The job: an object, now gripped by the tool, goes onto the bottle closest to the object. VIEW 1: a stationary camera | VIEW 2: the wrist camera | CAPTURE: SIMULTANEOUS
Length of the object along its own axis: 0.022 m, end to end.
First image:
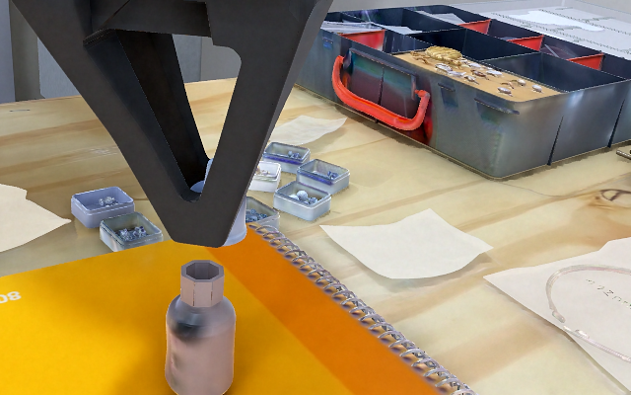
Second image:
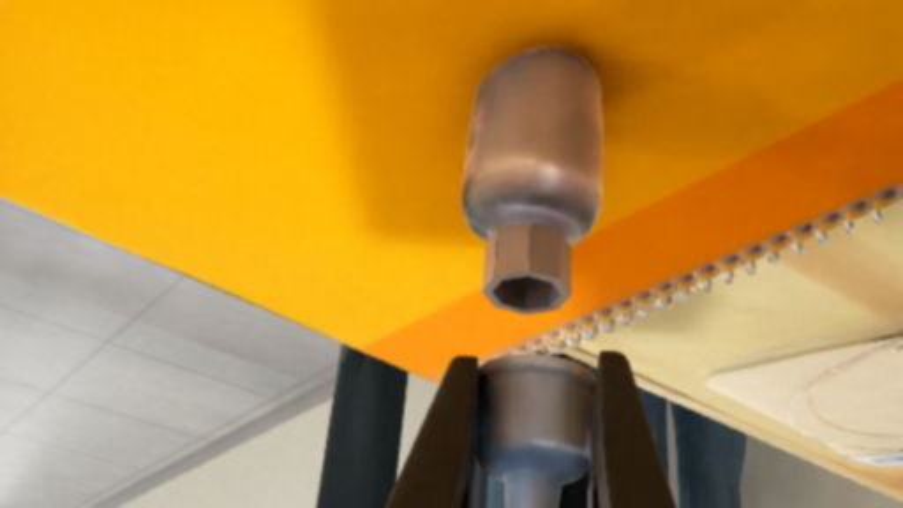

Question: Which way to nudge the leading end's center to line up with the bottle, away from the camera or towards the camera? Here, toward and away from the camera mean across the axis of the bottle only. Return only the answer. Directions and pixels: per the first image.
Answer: towards
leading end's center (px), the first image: (215, 232)
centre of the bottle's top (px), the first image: (202, 270)
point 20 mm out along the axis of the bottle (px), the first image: (205, 207)
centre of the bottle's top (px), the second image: (526, 293)
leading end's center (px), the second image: (535, 378)
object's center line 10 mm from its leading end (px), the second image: (532, 446)
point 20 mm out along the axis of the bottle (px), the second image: (521, 423)
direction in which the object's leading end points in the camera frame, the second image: [0.08, -0.85, 0.52]
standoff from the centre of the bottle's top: 12.1 mm
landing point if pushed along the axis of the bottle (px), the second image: (537, 303)
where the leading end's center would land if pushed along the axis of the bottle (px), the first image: (213, 269)
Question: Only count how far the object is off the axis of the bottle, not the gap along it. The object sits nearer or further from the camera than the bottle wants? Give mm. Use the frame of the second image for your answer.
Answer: Further, 2.7 mm.
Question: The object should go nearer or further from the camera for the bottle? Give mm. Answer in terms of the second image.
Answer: Nearer, 2.7 mm.
